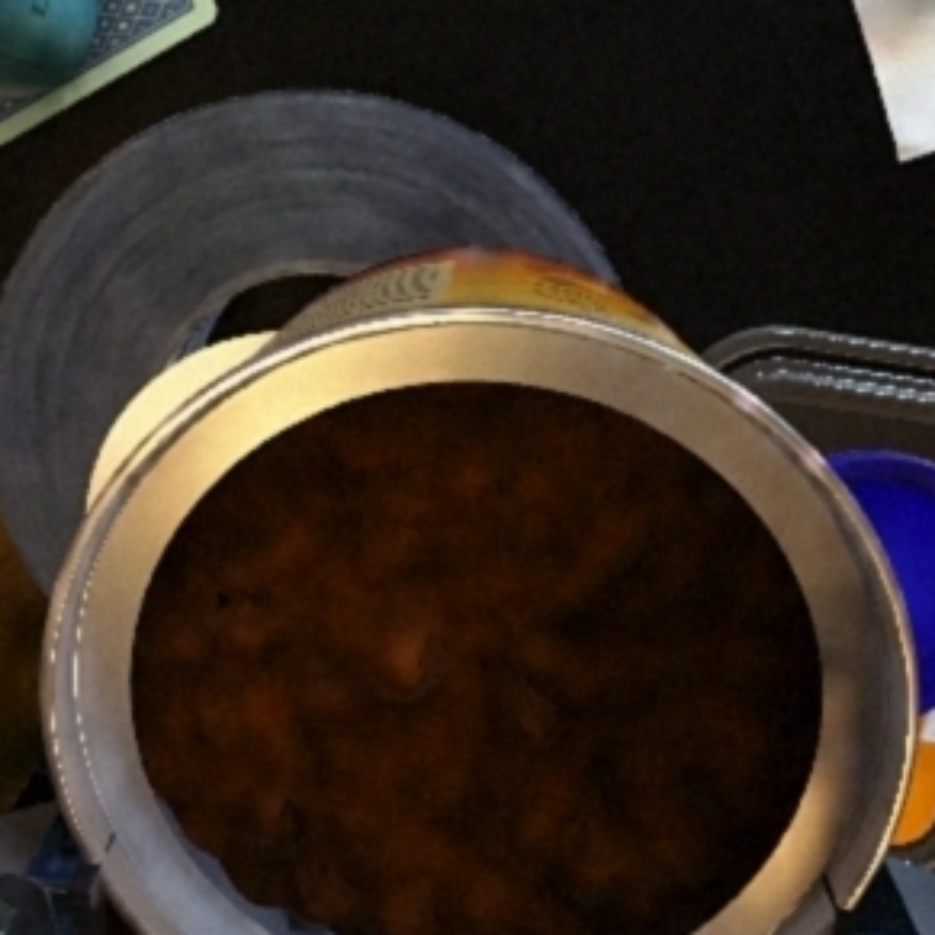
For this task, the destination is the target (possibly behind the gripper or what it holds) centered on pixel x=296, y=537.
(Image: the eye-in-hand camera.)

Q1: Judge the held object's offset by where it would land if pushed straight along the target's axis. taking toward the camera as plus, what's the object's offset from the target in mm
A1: +10.1 mm
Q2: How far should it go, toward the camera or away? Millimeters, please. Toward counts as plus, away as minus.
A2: -10.1 mm
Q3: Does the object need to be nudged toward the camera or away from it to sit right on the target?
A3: Away from it
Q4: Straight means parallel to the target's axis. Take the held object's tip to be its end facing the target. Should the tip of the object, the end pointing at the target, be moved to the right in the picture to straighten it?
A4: No
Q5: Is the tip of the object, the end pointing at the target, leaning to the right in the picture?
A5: Yes
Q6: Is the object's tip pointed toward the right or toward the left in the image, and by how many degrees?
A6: Toward the right, 4°
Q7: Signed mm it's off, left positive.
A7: -29.0 mm
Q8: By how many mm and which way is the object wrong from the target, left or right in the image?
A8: 29.0 mm right
